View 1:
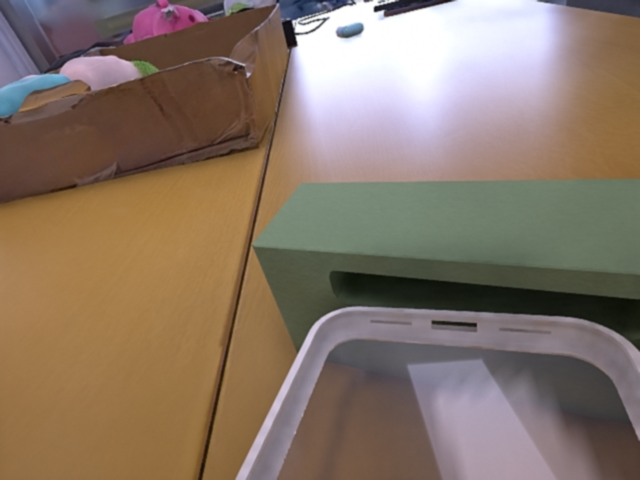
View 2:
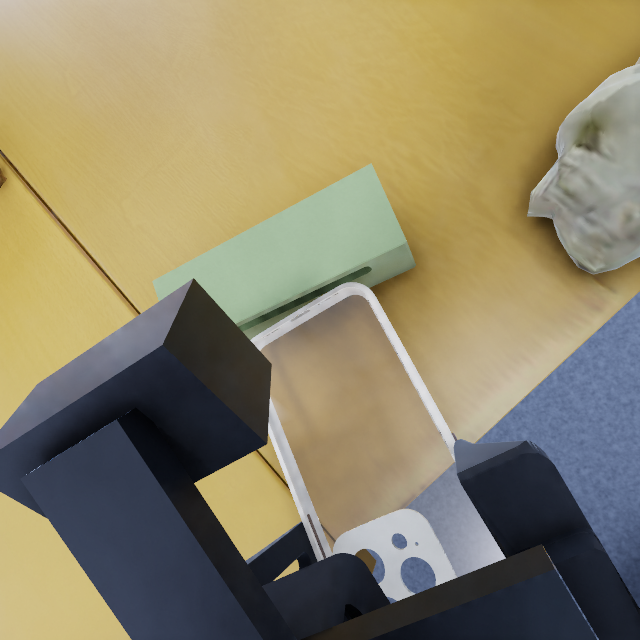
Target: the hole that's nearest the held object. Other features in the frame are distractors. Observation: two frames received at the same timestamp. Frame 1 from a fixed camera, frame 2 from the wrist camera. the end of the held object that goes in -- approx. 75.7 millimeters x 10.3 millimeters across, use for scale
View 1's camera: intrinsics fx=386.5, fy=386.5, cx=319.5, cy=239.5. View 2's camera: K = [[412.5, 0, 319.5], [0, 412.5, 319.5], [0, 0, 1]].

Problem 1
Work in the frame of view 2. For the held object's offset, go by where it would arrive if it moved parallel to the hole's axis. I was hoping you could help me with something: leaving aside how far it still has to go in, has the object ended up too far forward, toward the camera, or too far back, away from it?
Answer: back

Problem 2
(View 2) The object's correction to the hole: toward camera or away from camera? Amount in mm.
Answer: Toward camera, 4.7 mm.

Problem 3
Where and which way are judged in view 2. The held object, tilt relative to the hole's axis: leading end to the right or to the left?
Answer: Left

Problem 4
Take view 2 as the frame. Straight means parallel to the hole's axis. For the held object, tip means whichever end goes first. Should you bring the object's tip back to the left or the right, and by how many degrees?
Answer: The right, 3°

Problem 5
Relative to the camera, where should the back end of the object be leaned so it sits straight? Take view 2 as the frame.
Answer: Away from the camera

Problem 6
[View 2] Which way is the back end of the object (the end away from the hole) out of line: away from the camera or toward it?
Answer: Toward it
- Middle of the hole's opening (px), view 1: (466, 301)
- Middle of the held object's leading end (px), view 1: (453, 321)
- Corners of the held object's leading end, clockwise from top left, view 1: (343, 302), (588, 313), (583, 342), (347, 326)
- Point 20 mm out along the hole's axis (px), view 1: (457, 364)
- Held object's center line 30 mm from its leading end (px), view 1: (451, 414)
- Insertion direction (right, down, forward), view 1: [0.37, -0.61, 0.70]
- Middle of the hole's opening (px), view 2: (297, 302)
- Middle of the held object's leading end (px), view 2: (298, 312)
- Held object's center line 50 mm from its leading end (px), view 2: (339, 402)
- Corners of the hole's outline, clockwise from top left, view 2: (224, 333), (368, 265), (373, 270), (237, 333)
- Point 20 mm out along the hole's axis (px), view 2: (312, 339)
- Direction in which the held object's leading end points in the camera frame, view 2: [-0.41, -0.84, 0.36]
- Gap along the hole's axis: 3.8 mm
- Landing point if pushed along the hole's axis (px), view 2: (295, 305)
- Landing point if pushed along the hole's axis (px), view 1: (455, 310)
